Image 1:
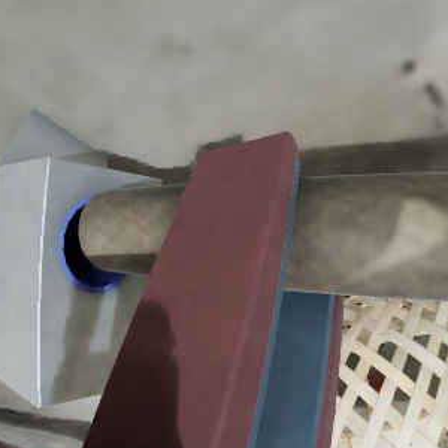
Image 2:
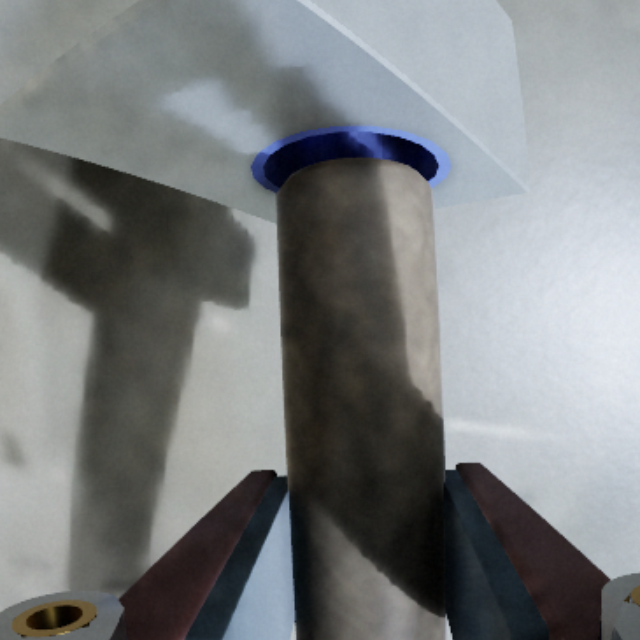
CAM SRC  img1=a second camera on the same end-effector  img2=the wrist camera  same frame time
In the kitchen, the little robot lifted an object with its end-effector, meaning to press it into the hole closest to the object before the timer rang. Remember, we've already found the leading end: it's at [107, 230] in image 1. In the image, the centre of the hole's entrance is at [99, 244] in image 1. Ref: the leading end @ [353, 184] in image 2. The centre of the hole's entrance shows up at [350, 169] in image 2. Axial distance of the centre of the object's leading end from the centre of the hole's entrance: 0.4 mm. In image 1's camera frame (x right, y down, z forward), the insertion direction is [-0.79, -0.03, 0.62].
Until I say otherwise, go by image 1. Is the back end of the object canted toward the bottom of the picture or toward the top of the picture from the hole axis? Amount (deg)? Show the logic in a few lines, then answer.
Leading end at [107, 230]
50 mm back along its center line: [250, 233]
If it were straight, that would be at [251, 239]
The difference has a component of 5.5 px toward the top of the picture
At about 4.54 px/mm, that's 5.5 / 4.54 = 1.2 mm
Its back end leans asin(1.2 / 50) = 1° that way, so its leading end points toward the bottom of the picture
=> Up, 1°
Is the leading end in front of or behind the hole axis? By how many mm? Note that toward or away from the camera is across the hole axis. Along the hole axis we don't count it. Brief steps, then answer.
Image 1: leading end at [107, 230], hole at [99, 244]
Image 2: leading end at [353, 184], hole at [350, 169]
Let g be the gap along the axis, d the offset away from image 1's camera, and s the offset downward in image 1
s ≈ -4.3 mm
In image 1 it looks 1.9 mm out along the axis: 0.61 g + 0.79 d + 0.02 s = 1.9
In image 2 it looks 2.3 mm out along the axis: 0.91 g + 0.22 d - 0.34 s = 2.3
Solving: g = 0.4 mm, d = 2.2 mm
=> Behind, 2.2 mm
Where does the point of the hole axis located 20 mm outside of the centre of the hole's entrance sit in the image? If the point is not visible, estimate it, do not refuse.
[146, 248]
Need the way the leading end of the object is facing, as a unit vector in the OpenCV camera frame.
[-0.78, -0.01, 0.62]
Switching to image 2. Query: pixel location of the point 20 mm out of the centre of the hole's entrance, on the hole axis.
[354, 297]
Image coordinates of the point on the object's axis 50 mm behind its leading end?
[367, 507]
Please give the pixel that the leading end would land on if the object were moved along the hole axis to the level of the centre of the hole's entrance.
[353, 182]
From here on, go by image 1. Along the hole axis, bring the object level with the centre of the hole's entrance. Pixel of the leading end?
[106, 230]
